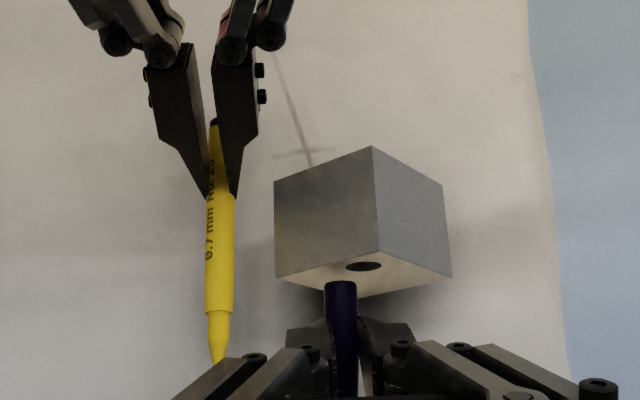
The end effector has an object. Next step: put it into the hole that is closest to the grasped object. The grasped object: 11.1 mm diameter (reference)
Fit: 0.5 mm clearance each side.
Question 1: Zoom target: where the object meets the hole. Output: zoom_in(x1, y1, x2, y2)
zoom_in(230, 180, 450, 400)
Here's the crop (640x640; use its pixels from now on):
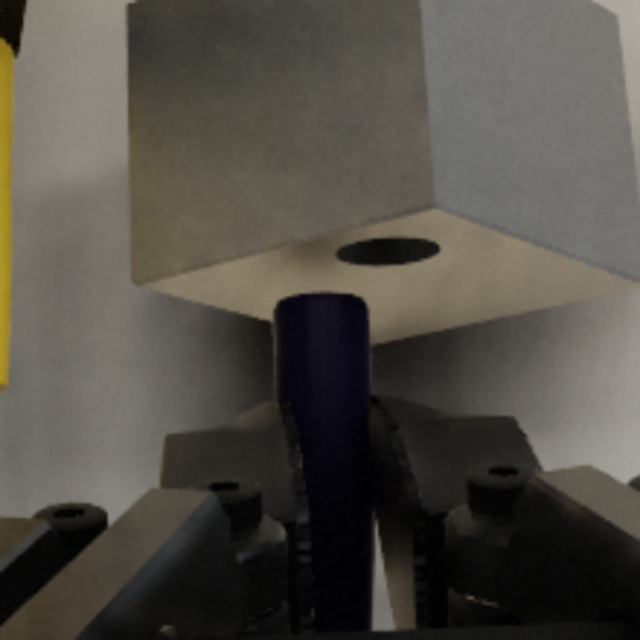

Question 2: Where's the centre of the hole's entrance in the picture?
[388, 252]

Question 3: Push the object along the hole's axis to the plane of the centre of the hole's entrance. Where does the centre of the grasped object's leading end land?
[317, 261]

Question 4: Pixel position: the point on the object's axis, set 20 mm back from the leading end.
[327, 477]

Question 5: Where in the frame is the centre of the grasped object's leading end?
[320, 302]

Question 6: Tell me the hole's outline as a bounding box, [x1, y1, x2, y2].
[335, 237, 440, 266]

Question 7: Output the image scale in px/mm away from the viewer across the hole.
2.4

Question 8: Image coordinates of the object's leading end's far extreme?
[321, 313]

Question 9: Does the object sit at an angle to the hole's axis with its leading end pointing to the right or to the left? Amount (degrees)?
1° right
